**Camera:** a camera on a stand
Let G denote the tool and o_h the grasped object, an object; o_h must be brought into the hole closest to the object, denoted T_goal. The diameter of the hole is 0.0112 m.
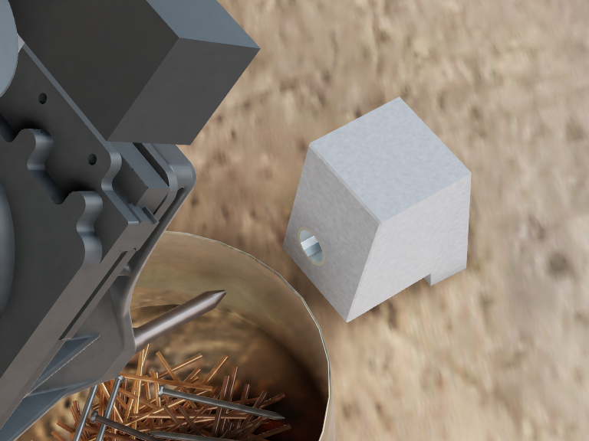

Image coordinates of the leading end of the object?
[224, 292]

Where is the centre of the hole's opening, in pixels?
[311, 246]

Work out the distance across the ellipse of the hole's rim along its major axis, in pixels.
36

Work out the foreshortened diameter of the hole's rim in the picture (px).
16

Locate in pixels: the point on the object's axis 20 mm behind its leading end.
[170, 320]

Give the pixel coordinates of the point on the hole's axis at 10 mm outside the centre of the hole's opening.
[285, 260]

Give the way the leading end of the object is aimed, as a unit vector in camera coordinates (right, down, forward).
[0.78, -0.41, 0.46]

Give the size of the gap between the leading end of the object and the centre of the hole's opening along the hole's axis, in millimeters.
29

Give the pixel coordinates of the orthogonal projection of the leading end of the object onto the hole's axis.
[236, 288]

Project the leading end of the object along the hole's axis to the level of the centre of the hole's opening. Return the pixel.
[298, 250]

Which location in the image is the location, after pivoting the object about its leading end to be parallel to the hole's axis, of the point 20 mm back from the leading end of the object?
[171, 321]

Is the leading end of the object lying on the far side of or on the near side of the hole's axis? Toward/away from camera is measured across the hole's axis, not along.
far side

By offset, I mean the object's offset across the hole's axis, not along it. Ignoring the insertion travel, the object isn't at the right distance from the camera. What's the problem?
It's too far from the camera.

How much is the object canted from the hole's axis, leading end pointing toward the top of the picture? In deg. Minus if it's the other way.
-1

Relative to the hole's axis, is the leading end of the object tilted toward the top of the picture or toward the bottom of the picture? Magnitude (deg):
1° down
